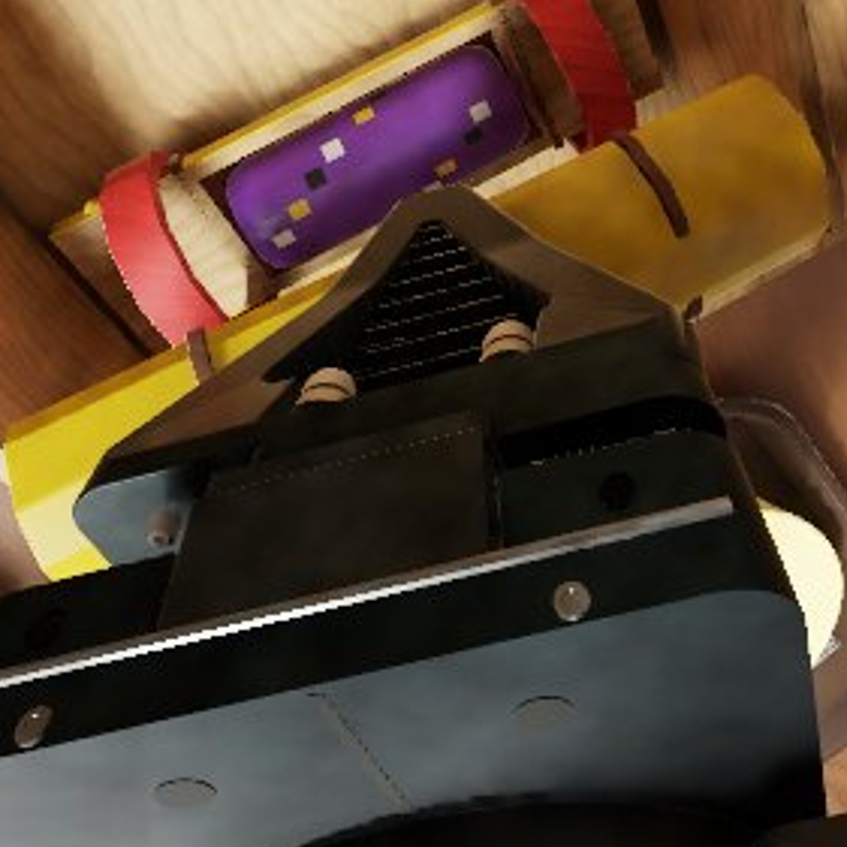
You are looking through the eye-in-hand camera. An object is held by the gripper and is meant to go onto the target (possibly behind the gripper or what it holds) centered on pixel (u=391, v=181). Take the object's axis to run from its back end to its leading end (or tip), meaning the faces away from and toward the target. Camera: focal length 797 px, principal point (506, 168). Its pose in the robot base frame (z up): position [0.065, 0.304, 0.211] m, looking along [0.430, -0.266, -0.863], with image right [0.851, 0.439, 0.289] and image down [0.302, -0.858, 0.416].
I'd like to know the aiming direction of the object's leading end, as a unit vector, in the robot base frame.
[-0.09, -0.05, -0.99]

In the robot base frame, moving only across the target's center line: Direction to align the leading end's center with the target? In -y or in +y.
+y

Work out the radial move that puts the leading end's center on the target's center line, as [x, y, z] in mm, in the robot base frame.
[-9.4, 7.1, 0.0]

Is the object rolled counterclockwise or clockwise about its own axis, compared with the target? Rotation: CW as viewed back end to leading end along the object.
Clockwise

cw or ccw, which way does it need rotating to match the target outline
ccw

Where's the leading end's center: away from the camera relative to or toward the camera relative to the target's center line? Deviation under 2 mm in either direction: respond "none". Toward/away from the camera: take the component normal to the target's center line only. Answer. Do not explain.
Away

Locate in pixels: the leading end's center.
(453, 312)

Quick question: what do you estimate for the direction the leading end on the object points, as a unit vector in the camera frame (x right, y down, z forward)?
[-0.39, -0.40, 0.83]

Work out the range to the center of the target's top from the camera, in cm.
18.9 cm

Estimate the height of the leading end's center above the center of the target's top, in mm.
40.1 mm

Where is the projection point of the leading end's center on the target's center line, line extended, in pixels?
(425, 271)

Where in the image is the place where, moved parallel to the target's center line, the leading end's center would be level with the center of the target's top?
(415, 217)
